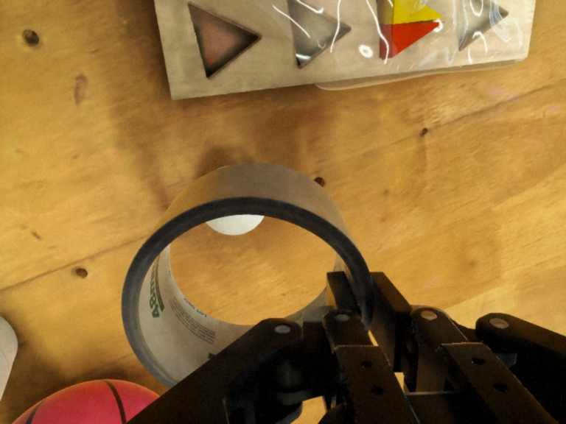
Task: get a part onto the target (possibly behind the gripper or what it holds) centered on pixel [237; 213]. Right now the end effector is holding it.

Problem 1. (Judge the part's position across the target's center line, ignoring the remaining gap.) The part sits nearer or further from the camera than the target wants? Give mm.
Further, 9 mm.
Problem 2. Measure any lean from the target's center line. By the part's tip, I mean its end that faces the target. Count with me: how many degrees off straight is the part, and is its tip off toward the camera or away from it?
5.6 degrees, away from the camera.
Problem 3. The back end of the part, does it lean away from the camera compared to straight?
No
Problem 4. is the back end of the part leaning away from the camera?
no
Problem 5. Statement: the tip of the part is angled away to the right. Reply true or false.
true
